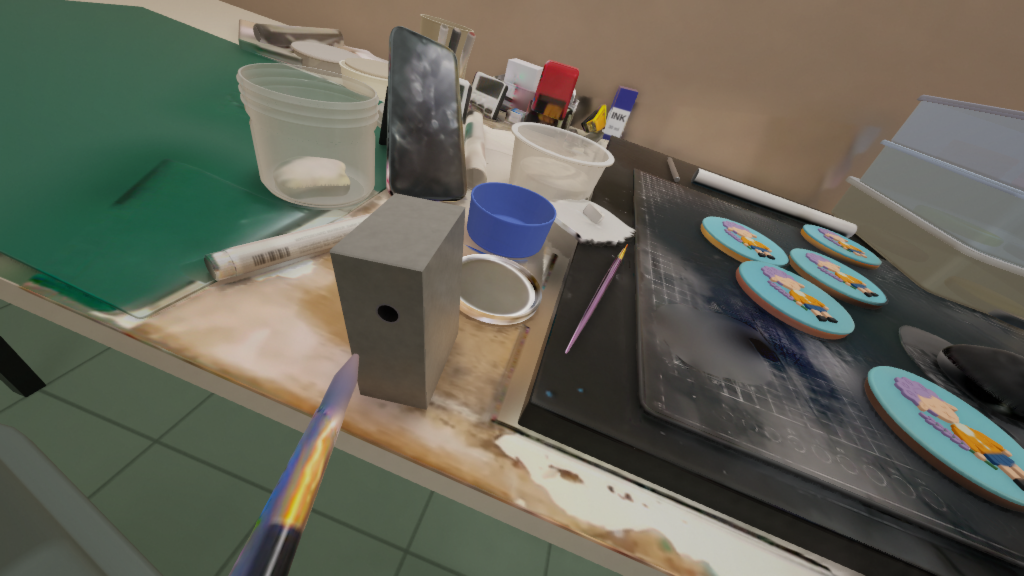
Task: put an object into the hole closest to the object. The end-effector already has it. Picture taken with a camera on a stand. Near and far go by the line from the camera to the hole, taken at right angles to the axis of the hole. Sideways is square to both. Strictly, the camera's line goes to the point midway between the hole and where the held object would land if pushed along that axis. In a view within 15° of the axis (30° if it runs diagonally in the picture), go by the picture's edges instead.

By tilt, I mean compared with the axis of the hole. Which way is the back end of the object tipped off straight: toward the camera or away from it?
The back end is tipped toward the camera.
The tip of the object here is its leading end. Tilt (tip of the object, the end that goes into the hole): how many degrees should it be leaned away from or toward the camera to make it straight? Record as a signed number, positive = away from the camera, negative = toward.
-10°
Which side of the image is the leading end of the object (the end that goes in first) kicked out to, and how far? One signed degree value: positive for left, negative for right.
8°
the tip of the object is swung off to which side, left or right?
left
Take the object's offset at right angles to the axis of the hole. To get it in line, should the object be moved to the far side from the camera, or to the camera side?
To the far side from the camera, 8 mm.
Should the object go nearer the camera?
No
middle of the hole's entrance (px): (387, 313)
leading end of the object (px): (355, 355)
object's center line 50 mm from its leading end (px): (277, 533)
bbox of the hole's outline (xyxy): [377, 305, 398, 321]
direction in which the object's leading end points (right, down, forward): [-0.06, -0.55, 0.83]
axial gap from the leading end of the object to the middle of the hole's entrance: 28 mm
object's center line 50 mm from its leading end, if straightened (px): (229, 536)
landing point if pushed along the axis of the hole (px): (393, 301)
